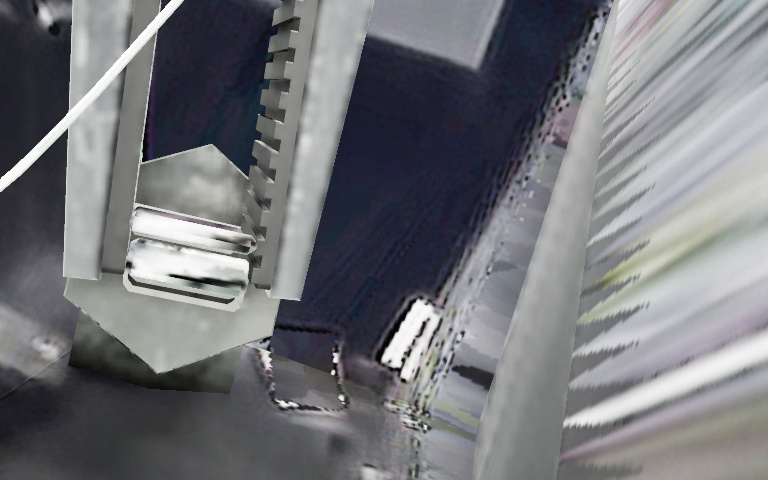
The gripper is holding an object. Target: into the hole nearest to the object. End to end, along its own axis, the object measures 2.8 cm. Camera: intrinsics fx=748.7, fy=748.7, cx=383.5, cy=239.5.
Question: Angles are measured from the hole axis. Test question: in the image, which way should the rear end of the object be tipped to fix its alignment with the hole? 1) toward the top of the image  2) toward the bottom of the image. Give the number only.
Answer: 2
